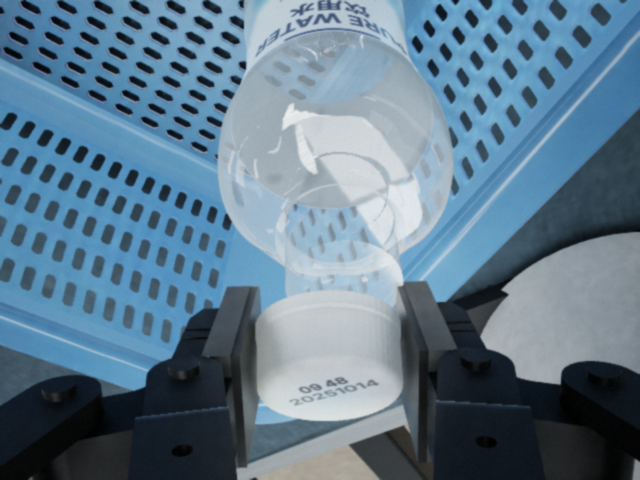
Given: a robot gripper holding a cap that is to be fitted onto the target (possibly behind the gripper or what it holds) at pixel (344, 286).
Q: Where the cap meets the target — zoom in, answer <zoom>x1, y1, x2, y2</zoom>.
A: <zoom>180, 160, 440, 420</zoom>
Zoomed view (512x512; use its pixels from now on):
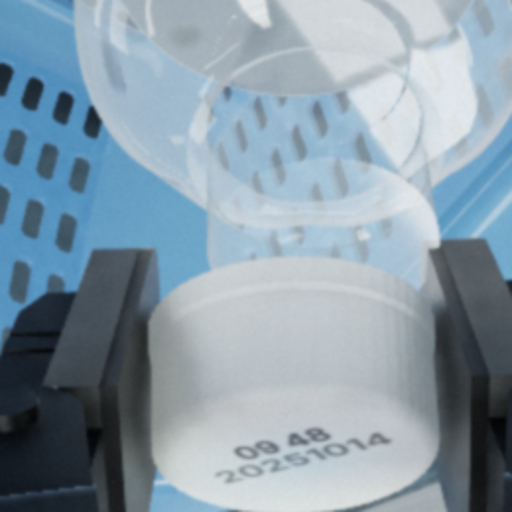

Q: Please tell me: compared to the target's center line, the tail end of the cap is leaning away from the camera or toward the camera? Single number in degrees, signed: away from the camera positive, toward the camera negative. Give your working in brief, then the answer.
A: Leading end at (290, 331)
10 mm back along its center line: (294, 417)
If it were straight, that would be at (294, 402)
The difference has a component of 16.7 px away from the camera
At about 6.55 px/mm, that's 16.7 / 6.55 = 2.5 mm
Its tail end leans asin(2.5 / 10) = 14° that way, so its leading end points toward the camera
Final answer: +14

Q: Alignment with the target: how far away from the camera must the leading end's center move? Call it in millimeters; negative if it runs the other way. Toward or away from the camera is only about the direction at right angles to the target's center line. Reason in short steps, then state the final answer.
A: Leading end at (290, 331), target at (323, 248)
Gap along the axis ≈ 5.7 mm
Pushed straight on, it lands at (289, 293)
Its miss has a component of 42.9 px away from the camera
Scale that way ≈ 6.72 px/mm
Offset = 42.9 / 6.72 = 6.4 mm
Final answer: -6.4

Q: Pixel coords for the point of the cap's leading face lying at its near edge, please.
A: (284, 254)

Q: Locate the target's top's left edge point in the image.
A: (205, 255)

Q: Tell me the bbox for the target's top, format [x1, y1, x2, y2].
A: [207, 157, 439, 329]

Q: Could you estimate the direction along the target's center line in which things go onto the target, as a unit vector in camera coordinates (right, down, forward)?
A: [-0.03, -0.63, 0.78]

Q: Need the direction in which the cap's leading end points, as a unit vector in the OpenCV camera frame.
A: [-0.03, -0.81, 0.59]
